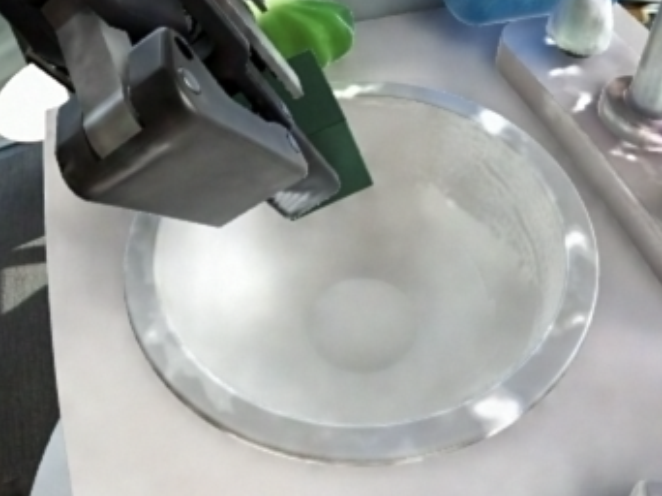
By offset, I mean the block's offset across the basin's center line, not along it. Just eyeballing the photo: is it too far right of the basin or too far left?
It's too far left.
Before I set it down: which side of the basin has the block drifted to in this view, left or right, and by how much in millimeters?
Left, 13.6 millimeters
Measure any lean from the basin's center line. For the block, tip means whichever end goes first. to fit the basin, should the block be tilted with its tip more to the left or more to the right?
left
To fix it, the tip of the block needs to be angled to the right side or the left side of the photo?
It needs to be angled to the left side.
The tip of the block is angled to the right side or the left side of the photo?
It is angled to the right side.
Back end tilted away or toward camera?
toward
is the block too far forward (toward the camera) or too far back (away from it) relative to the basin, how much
too far back, 23.0 mm
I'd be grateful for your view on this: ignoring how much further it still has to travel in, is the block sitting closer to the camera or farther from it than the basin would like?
farther
